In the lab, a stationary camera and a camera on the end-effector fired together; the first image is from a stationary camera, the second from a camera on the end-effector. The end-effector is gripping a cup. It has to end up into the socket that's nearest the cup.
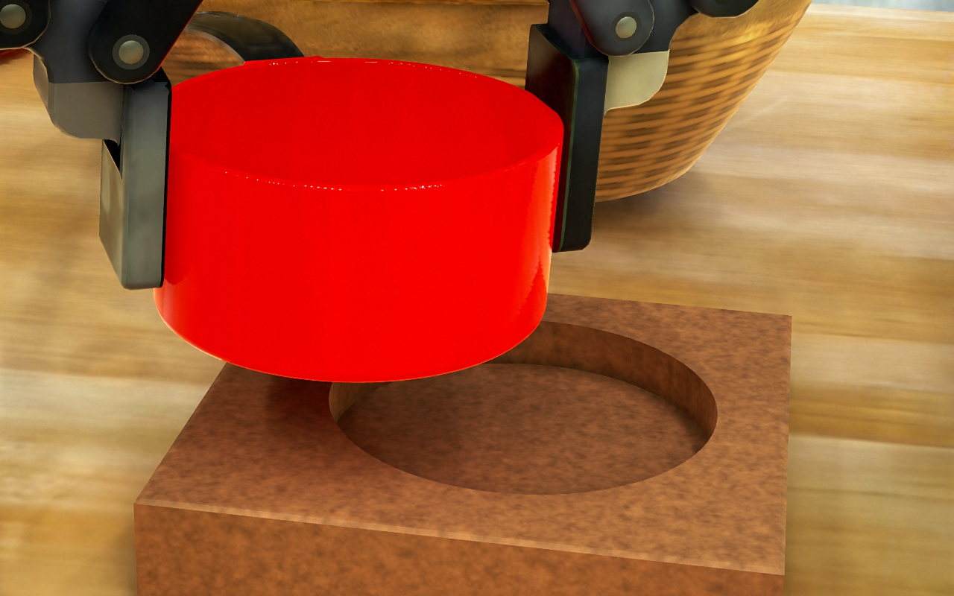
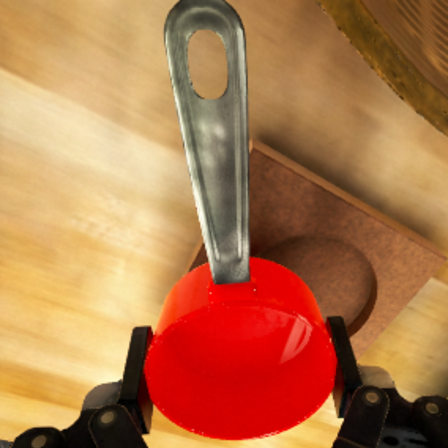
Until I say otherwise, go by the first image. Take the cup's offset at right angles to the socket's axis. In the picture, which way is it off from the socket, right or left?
left

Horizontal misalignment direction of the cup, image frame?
left

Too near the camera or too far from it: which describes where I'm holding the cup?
Too near the camera.

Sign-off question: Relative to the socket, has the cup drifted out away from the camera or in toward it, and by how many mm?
In toward the camera, 8.0 mm

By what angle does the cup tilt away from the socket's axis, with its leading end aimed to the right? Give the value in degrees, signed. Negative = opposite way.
-1

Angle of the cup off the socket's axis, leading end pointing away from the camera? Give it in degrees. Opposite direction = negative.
0

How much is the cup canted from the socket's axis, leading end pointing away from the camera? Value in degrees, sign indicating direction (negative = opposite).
0
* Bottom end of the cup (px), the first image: [351, 301]
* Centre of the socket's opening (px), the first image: [523, 399]
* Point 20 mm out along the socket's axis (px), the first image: [527, 302]
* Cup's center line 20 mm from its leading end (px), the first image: [353, 198]
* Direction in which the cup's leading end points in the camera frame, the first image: [-0.05, 0.92, 0.39]
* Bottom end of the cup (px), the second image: [241, 324]
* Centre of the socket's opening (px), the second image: [306, 300]
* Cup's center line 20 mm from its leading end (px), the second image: [242, 353]
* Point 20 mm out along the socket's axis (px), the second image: [312, 323]
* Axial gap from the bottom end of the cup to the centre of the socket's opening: 22.7 mm
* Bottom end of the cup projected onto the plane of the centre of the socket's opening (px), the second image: [241, 296]
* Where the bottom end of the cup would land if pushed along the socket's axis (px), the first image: [350, 413]

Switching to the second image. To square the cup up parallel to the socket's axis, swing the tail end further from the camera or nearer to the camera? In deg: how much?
0°
